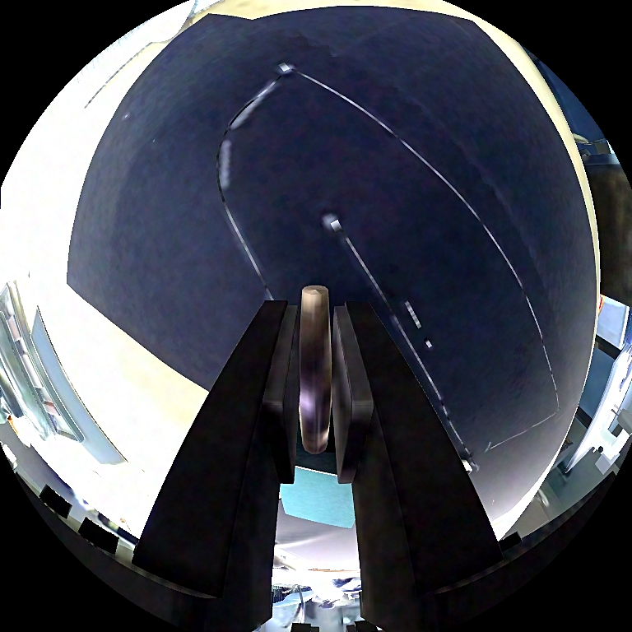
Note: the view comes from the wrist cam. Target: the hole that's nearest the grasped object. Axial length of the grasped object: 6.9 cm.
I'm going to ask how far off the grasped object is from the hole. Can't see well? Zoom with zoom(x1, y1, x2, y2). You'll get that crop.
zoom(260, 360, 370, 470)
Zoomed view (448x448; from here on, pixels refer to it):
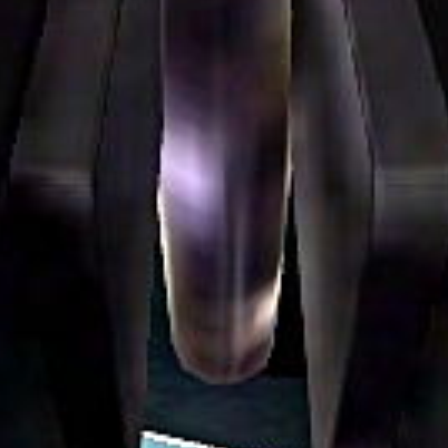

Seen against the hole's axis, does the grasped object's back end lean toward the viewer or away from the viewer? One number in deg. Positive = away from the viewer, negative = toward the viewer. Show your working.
Leading end at (223, 342)
30 mm back along its center line: (223, 161)
If it were straight, that would be at (223, 127)
The difference has a component of 31.2 px toward the viewer
At about 7.37 px/mm, that's 31.2 / 7.37 = 4.2 mm
Its back end leans asin(4.2 / 30) = 8° that way, so its leading end points away from the viewer
Answer: -8

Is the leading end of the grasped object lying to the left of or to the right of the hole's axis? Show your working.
Leading end at (223, 342), hole at (285, 331)
Gap along the axis ≈ 1.3 mm
Pushed straight in, it lands at (223, 349)
Its miss has a component of 61.4 px to the left
Scale that way ≈ 9.36 px/mm
Offset = 61.4 / 9.36 = 6.6 mm
Answer: left

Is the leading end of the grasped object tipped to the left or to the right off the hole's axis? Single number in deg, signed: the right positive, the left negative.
0

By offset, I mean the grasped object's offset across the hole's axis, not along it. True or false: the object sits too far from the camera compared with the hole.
False
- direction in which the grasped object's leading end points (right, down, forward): [0.00, 0.88, 0.47]
